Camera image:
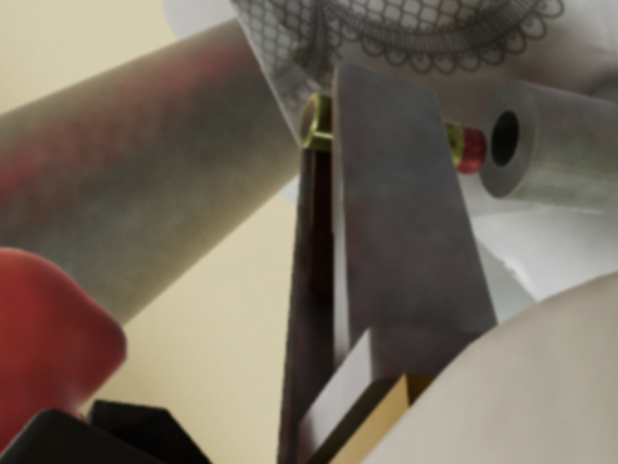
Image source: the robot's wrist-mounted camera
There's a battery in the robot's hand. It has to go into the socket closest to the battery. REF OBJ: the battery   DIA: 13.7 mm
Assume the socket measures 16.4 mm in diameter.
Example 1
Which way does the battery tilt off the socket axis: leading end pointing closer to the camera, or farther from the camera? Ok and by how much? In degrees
5° farther
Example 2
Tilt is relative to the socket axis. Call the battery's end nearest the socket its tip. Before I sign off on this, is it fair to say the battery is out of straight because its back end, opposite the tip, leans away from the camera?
No
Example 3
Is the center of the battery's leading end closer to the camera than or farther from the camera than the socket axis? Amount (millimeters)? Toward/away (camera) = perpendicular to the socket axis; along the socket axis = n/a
0.6 mm farther
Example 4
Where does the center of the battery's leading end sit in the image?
(479, 152)
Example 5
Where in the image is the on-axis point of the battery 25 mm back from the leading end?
(400, 137)
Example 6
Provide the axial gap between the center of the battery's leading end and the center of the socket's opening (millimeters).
6.8
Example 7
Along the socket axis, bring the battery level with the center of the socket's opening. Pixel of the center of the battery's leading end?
(500, 156)
